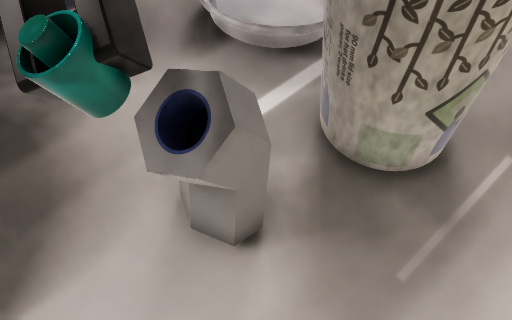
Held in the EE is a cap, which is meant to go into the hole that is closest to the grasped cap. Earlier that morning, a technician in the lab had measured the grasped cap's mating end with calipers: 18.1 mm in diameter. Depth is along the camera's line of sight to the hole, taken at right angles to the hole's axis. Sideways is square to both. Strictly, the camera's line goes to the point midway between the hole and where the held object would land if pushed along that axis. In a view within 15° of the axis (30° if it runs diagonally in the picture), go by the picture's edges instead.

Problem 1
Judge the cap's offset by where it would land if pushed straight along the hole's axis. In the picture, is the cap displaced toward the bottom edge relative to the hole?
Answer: Yes
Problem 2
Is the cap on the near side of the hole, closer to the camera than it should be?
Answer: No
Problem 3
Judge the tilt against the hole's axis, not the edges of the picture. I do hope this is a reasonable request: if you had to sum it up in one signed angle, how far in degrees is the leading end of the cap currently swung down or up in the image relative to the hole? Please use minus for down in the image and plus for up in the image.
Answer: -14°
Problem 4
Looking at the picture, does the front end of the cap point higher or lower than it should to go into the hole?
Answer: lower
